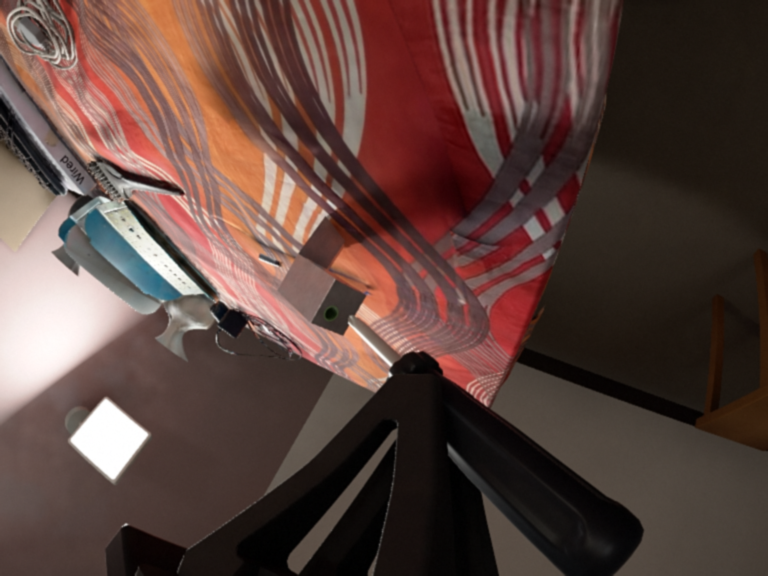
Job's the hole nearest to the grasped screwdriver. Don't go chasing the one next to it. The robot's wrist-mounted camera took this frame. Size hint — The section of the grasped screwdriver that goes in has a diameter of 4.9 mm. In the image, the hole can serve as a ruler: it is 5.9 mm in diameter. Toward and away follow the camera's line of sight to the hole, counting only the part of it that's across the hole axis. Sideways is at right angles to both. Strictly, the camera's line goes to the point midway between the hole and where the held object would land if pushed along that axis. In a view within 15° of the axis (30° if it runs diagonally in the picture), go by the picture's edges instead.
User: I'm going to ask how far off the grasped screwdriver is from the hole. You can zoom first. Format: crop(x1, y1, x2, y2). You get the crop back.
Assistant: crop(290, 260, 400, 370)
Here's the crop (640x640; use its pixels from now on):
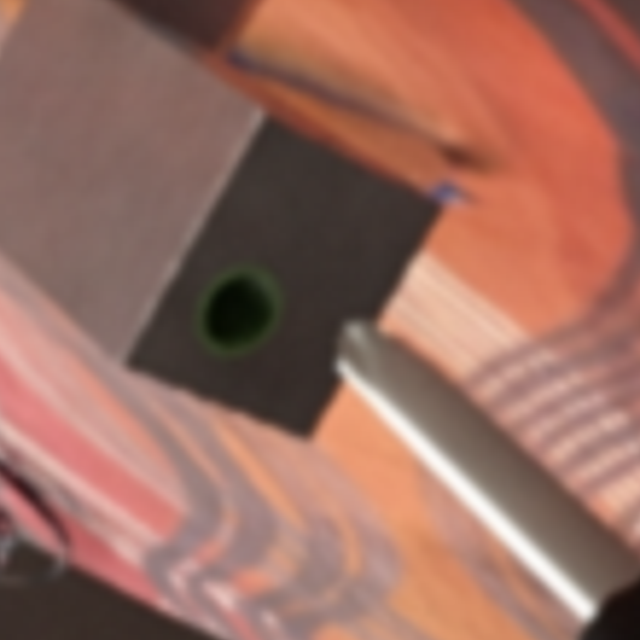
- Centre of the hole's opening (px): (239, 311)
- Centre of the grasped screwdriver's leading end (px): (349, 330)
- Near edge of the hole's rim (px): (214, 291)
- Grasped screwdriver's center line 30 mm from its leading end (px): (554, 531)
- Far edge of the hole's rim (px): (263, 331)
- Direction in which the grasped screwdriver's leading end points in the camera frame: [-0.47, -0.32, 0.82]
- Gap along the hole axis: 12 mm
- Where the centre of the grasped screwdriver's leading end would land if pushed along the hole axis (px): (261, 262)
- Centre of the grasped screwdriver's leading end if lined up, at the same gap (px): (325, 382)

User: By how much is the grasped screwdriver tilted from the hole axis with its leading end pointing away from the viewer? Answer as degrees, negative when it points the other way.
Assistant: 7

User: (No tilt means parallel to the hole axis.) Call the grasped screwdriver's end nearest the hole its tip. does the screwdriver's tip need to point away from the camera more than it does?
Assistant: no

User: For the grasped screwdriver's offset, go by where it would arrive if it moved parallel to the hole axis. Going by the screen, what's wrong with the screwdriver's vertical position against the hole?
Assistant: It's high
